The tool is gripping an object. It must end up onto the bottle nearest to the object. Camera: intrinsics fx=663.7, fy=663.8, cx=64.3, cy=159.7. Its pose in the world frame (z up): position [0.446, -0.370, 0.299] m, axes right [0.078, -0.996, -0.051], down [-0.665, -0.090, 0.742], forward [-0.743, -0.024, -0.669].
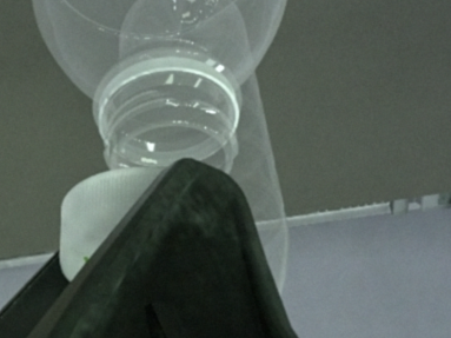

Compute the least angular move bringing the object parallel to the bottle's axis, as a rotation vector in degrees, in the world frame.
[0, 6, 0]
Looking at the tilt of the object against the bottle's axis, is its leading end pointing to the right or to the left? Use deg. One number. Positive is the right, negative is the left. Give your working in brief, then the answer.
Leading end at [141, 212]
10 mm back along its center line: [141, 259]
If it were straight, that would be at [142, 256]
The difference has a component of 1.0 px to the left
At about 5.54 px/mm, that's 1.0 / 5.54 = 0.2 mm
Its rear end leans asin(0.2 / 10) = 1° that way, so its leading end points to the right
=> +1
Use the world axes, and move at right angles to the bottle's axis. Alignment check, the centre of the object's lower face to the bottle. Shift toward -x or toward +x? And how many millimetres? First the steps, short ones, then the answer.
Move to the right ≈ 6.3 mm, along [0.21, -0.98, 0.00]
Move further from the camera ≈ 0.5 mm, along [-0.98, -0.21, 0.00]
x: 6.3 × 0.21 + 0.5 × -0.98 = 0.8 mm
=> +x, 0.8 mm
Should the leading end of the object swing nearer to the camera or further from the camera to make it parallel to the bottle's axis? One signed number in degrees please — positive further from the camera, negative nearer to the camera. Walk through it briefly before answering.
Leading end at [141, 212]
10 mm back along its center line: [141, 259]
If it were straight, that would be at [142, 256]
The difference has a component of 3.2 px further from the camera
At about 3.1 px/mm, that's 3.2 / 3.1 = 1.0 mm
Its rear end leans asin(1.0 / 10) = 6° that way, so its leading end points nearer to the camera
=> +6
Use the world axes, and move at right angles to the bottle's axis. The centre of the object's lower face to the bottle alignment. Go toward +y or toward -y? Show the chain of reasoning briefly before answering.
Move to the right ≈ 6.3 mm, along [0.21, -0.98, 0.00]
Move further from the camera ≈ 0.5 mm, along [-0.98, -0.21, 0.00]
y: 6.3 × -0.98 + 0.5 × -0.21 = -6.3 mm
=> -y
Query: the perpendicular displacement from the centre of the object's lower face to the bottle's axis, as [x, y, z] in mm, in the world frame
[0.8, -6.2, 0.0]
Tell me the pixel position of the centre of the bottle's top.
[170, 164]
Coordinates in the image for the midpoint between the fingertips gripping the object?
[97, 209]
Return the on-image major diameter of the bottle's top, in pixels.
125 px
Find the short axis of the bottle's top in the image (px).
82 px
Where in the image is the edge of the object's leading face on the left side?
[62, 214]
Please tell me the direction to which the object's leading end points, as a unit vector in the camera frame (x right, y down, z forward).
[0.05, -0.81, 0.59]
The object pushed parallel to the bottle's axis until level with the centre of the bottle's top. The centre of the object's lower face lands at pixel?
[139, 164]
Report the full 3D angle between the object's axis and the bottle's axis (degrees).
6°
